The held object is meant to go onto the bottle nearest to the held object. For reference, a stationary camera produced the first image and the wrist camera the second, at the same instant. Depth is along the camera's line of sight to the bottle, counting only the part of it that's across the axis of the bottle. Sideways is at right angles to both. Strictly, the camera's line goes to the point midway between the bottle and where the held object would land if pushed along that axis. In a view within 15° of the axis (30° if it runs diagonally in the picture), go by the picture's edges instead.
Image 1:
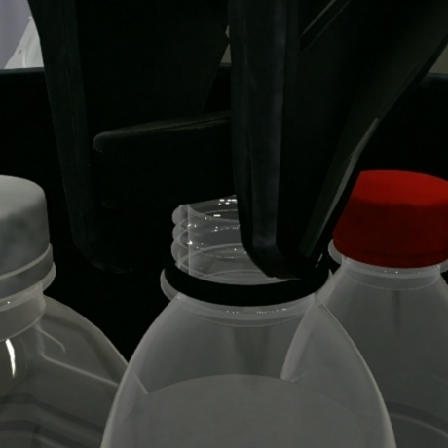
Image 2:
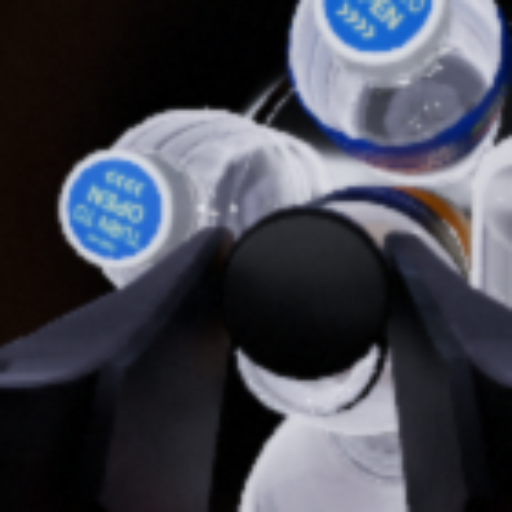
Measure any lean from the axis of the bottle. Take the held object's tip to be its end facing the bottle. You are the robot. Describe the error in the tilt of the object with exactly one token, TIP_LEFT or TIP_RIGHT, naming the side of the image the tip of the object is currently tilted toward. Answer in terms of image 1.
TIP_RIGHT
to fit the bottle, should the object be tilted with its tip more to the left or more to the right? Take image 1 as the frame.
left
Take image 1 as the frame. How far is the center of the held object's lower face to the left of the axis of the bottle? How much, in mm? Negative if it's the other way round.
9.5
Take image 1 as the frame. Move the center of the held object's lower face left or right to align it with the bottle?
right
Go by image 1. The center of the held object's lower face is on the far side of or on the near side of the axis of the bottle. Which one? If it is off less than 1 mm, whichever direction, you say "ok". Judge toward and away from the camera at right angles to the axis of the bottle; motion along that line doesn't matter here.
near side
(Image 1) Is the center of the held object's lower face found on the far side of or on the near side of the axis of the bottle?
near side
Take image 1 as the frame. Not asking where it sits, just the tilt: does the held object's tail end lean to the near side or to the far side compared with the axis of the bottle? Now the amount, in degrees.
far side, 8 deg
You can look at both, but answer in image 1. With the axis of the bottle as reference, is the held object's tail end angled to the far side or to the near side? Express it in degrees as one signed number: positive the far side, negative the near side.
8
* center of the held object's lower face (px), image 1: (192, 188)
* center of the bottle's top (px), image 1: (247, 200)
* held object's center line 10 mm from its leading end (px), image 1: (182, 129)
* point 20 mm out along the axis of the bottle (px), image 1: (247, 91)
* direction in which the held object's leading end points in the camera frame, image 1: [0.15, 0.98, 0.13]
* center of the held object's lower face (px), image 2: (306, 286)
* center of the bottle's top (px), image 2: (298, 353)
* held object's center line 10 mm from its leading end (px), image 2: (305, 294)
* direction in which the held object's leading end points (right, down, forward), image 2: [0.02, -0.10, 0.99]
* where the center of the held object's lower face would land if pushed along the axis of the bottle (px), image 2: (313, 284)
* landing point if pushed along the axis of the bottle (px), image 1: (193, 217)
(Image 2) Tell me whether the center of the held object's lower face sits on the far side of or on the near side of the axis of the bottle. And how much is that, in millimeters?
near side, 9.4 mm
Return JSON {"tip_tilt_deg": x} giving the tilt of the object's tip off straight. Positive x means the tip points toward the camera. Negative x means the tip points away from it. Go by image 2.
{"tip_tilt_deg": -9}
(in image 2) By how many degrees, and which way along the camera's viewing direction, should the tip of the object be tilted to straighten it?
9° toward the camera
